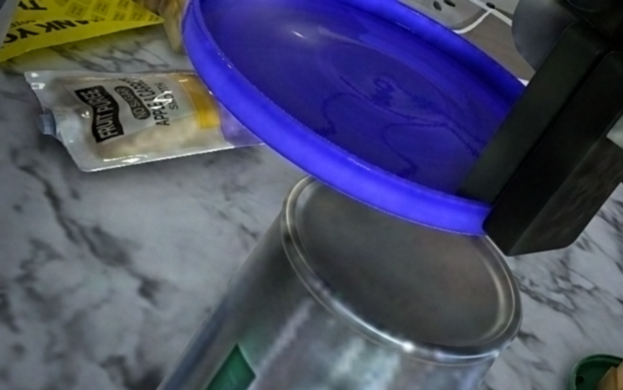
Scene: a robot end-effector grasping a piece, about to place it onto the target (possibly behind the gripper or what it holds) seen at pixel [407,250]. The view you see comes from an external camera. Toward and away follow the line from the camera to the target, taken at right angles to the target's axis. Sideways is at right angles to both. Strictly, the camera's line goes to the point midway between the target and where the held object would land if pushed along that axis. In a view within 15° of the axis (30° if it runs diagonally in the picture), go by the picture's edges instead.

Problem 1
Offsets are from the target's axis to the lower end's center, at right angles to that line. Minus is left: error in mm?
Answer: -23 mm
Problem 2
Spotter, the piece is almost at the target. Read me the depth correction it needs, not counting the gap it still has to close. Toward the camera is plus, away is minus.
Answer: -11 mm
